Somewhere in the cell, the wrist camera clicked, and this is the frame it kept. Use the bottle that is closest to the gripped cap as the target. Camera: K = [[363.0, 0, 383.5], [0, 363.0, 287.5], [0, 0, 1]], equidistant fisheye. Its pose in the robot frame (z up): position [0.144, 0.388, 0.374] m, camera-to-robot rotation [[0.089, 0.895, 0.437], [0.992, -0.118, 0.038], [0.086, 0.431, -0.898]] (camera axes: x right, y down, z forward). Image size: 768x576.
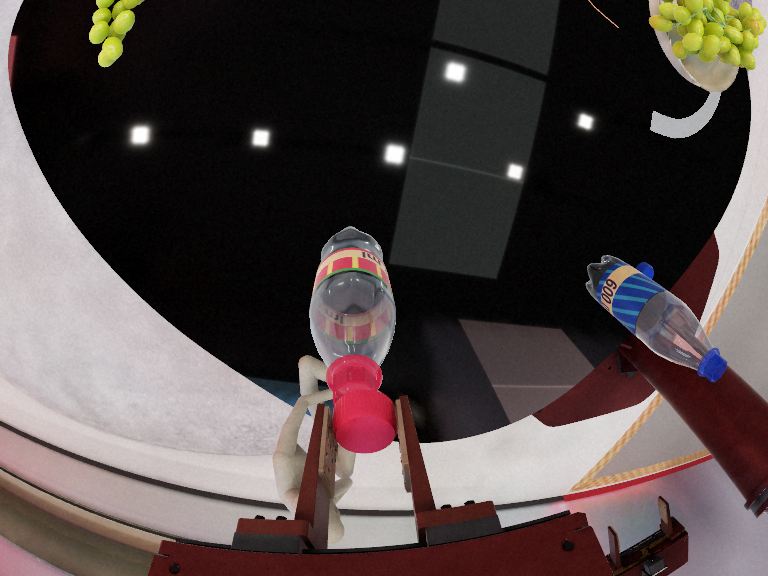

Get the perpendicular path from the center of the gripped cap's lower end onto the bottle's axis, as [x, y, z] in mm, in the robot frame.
[2.9, -4.7, 0.0]

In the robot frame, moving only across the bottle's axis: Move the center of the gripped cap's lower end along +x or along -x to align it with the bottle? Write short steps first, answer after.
Move right ≈ -4.4 mm, along [0.10, 1.00, 0.00]
Move farther from the camera ≈ 3.4 mm, along [1.00, -0.10, 0.00]
x: -4.4 × 0.1 + 3.4 × 1.0 = 3.0 mm
So: +x

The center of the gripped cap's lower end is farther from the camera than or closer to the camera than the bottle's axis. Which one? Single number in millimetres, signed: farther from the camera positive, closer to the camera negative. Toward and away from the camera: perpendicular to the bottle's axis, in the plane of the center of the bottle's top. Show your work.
Leading end at [364, 411], bottle at [354, 397]
Gap along the axis ≈ 14.0 mm
Pushed straight on, it lands at [363, 392]
Its miss has a component of 4.7 px closer to the camera
Scale that way ≈ 1.39 px/mm
Offset = 4.7 / 1.39 = 3.4 mm
So: -3.4

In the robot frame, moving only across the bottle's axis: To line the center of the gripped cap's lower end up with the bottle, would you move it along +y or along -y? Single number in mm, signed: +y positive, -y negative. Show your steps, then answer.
Move right ≈ -4.4 mm, along [0.10, 1.00, 0.00]
Move farther from the camera ≈ 3.4 mm, along [1.00, -0.10, 0.00]
y: -4.4 × 1.0 + 3.4 × -0.1 = -4.7 mm
So: -4.7

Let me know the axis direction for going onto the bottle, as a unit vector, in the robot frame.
[0.00, 0.00, -1.00]
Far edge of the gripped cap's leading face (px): [364, 431]
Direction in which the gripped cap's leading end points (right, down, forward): [-0.08, -0.45, 0.89]
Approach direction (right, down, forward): [-0.09, -0.43, 0.90]
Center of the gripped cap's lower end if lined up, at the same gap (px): [355, 416]
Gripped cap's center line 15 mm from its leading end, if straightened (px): [365, 434]
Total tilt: 1 deg
